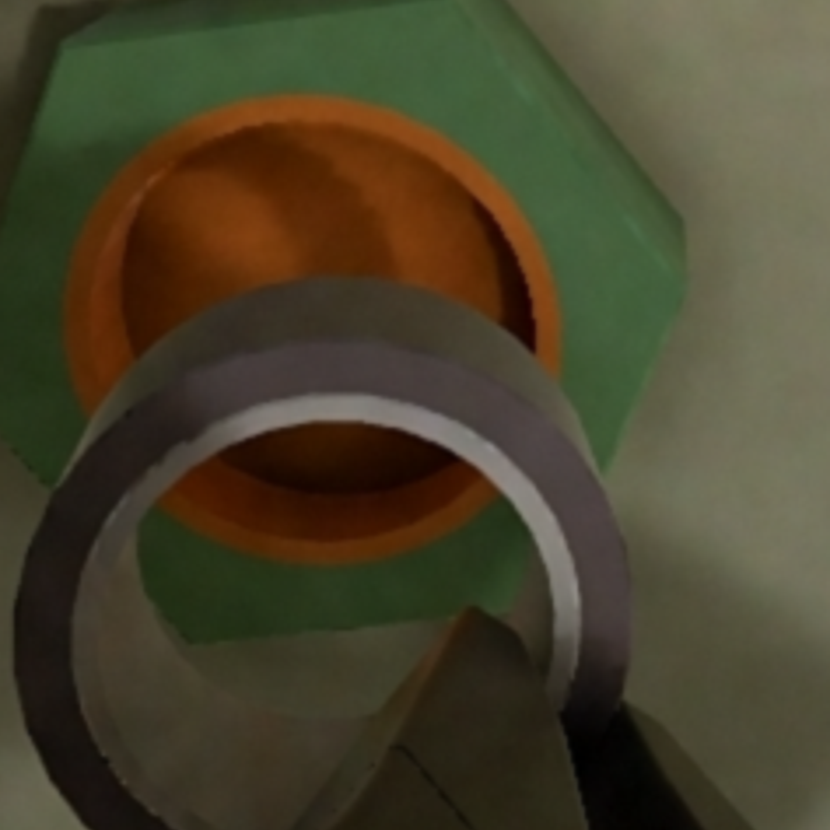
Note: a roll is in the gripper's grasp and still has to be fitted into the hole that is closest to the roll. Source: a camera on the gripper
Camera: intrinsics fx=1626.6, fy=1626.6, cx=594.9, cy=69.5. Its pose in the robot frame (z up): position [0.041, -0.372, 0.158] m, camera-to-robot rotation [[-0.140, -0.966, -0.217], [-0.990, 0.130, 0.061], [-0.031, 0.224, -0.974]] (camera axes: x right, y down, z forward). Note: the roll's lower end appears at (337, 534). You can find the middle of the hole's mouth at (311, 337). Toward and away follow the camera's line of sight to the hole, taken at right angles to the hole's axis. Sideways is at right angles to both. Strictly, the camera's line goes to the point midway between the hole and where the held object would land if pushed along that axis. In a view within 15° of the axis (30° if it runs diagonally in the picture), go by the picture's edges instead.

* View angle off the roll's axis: 23°
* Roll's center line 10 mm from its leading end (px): (333, 599)
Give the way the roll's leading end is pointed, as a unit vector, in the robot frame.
[-0.08, 0.17, -0.98]
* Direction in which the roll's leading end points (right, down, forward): [-0.13, -0.12, 0.98]
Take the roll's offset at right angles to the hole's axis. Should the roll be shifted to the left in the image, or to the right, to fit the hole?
It should be shifted to the left.
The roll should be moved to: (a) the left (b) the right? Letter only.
a
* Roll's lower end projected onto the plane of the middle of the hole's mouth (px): (413, 327)
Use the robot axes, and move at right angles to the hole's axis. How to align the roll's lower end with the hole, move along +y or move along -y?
+y
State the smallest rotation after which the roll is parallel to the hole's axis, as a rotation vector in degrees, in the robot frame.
[-10, -4, 0]
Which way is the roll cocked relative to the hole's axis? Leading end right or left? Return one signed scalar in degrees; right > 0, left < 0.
-6
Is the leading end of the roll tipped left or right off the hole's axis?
Left
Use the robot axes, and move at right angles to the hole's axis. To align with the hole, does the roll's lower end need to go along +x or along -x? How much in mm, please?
0 mm
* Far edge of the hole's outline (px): (230, 523)
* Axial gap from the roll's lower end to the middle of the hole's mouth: 37 mm
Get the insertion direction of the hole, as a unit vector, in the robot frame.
[0.00, 0.00, -1.00]
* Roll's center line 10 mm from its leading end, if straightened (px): (307, 615)
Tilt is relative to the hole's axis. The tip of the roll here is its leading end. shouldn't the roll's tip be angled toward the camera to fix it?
yes
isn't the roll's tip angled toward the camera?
no
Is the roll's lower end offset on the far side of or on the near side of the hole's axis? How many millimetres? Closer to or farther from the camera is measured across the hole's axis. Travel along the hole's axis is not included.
5 mm to the near side
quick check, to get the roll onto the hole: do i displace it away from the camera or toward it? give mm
away from the camera, 5 mm
